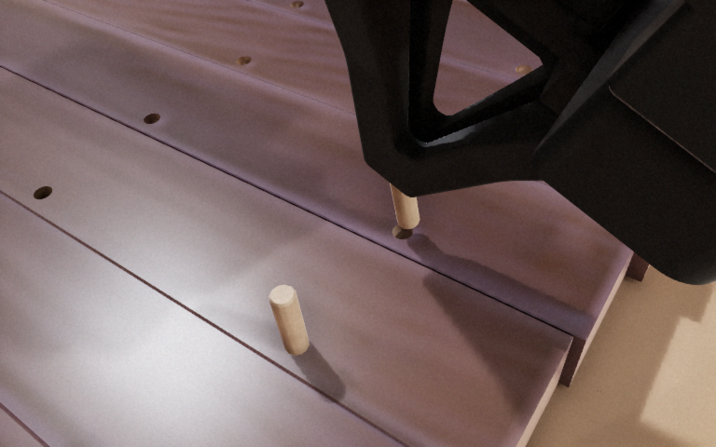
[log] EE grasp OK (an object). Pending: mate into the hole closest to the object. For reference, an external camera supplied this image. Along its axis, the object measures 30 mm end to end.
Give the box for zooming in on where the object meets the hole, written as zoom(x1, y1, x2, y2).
zoom(360, 170, 460, 270)
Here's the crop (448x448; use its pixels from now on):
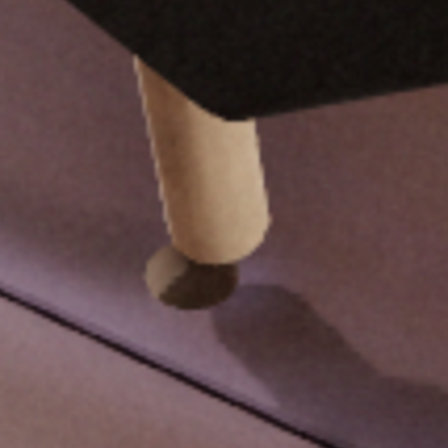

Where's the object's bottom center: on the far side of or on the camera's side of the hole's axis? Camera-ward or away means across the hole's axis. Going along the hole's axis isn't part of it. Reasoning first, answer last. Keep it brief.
Bottom at (220,233), hole at (192,274)
Gap along the axis ≈ 4.2 mm
Pushed straight in, it lands at (221,282)
Its miss has a component of 9.5 px towards the camera
Scale that way ≈ 13.23 px/mm
Offset = 9.5 / 13.23 = 0.7 mm
So: camera's side

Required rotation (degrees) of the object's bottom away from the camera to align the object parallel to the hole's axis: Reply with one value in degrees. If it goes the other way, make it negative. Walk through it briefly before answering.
If it were straight, the object would be seen about 42° from end-on
It's seen about 45° from end-on
Its tail end leans 45 - 42 = 3° away from the camera, so its bottom points towards the camera
So: 3

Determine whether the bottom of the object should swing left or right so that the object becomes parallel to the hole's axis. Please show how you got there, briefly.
Bottom at (220,233)
10 mm back along its center line: (197,103)
If it were straight, that would be at (216,108)
The difference has a component of 19.4 px left
At about 18.85 px/mm, that's 19.4 / 18.85 = 1.0 mm
Its tail end leans asin(1.0 / 10) = 6° that way, so its bottom points right
So: left

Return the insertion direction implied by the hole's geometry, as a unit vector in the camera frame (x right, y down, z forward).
[0.08, 0.67, 0.74]

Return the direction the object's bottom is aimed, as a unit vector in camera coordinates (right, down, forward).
[0.18, 0.69, 0.70]

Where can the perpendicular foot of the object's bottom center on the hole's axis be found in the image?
(190,225)
